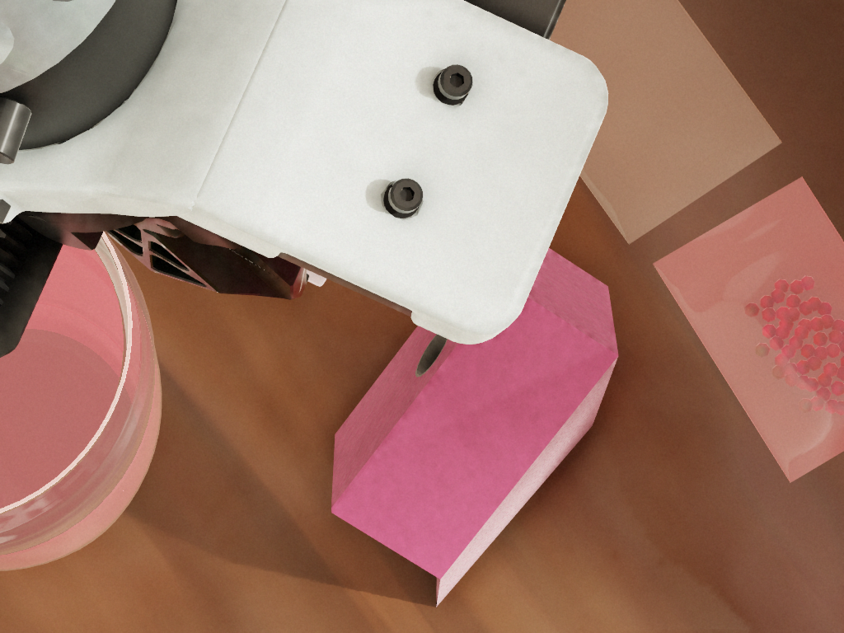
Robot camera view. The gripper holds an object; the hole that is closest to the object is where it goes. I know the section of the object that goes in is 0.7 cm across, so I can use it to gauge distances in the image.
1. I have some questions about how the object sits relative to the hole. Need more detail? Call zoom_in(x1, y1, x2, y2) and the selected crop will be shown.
zoom_in(260, 190, 480, 410)
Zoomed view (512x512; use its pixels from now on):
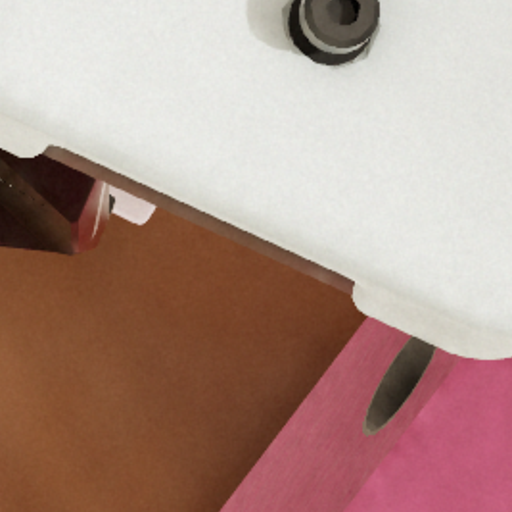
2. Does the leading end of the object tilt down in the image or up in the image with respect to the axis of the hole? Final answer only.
up
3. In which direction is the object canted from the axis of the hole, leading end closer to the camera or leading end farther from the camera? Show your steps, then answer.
If it were straight, the object would be seen about 78° from end-on
It's seen about 93° from end-on
Its back end leans 93 - 78 = 15° farther from the camera, so its leading end points closer to the camera
Final answer: closer
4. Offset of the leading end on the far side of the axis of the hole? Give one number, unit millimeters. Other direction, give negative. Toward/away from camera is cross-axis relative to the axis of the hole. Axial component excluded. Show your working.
Leading end at (160, 196), hole at (403, 375)
Gap along the axis ≈ 25.1 mm
Pushed straight in, it lands at (403, 350)
Its miss has a component of 13.2 px farther from the camera
Scale that way ≈ 2.84 px/mm
Offset = 13.2 / 2.84 = 4.6 mm
Final answer: +4.6
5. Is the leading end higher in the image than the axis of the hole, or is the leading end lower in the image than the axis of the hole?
higher
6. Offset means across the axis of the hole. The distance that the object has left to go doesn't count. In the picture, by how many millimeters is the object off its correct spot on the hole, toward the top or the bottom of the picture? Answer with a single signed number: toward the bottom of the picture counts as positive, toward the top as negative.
-1.8 mm
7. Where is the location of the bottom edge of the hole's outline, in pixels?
(367, 431)
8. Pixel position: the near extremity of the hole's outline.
(416, 384)
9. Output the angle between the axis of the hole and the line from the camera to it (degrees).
76
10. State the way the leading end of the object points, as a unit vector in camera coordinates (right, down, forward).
[0.87, 0.49, -0.01]
